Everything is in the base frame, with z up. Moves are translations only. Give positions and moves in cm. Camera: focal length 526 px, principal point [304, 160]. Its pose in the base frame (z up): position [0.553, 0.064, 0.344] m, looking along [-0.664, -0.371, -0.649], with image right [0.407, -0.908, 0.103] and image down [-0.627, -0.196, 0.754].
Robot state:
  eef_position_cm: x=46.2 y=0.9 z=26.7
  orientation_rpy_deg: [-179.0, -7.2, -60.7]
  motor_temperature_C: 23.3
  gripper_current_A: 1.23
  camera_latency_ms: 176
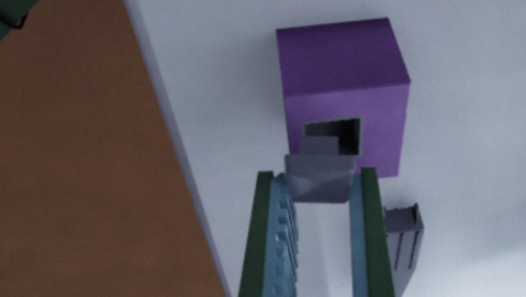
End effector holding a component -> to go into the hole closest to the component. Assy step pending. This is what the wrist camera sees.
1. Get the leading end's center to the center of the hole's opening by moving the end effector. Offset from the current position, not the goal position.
x=-0.2 y=-0.6 z=-0.6
